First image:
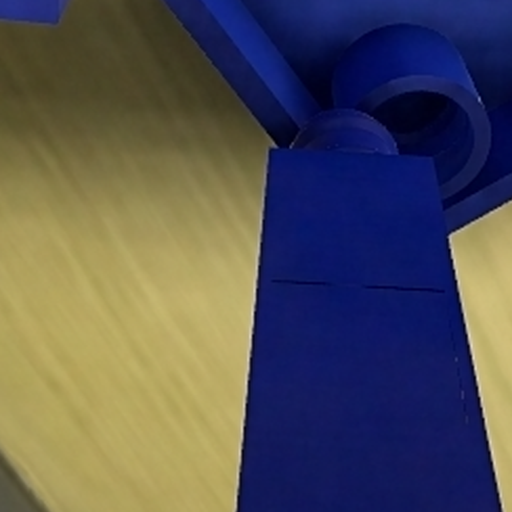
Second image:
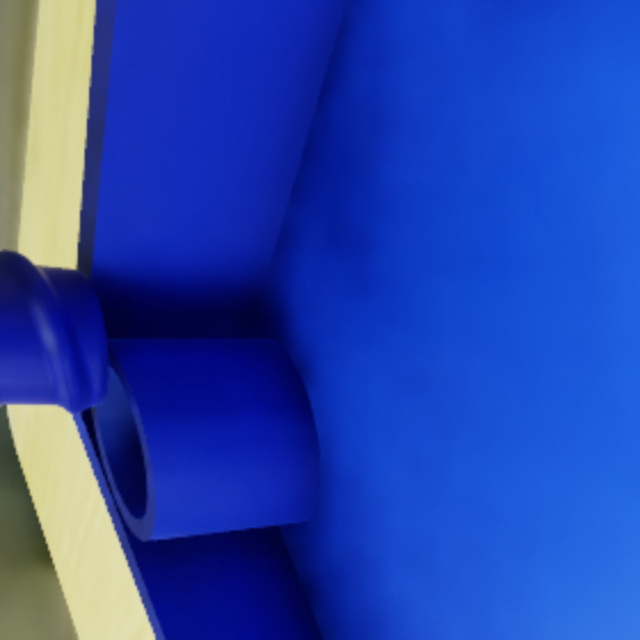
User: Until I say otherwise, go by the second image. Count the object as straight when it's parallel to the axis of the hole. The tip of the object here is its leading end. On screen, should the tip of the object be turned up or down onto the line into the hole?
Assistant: up
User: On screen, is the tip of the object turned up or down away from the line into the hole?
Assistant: down
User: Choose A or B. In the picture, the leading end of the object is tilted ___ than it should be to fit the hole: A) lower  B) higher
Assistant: A
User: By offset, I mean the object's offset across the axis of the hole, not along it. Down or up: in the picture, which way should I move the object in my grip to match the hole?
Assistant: down
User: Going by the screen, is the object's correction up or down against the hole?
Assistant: The correction is down on the screen.
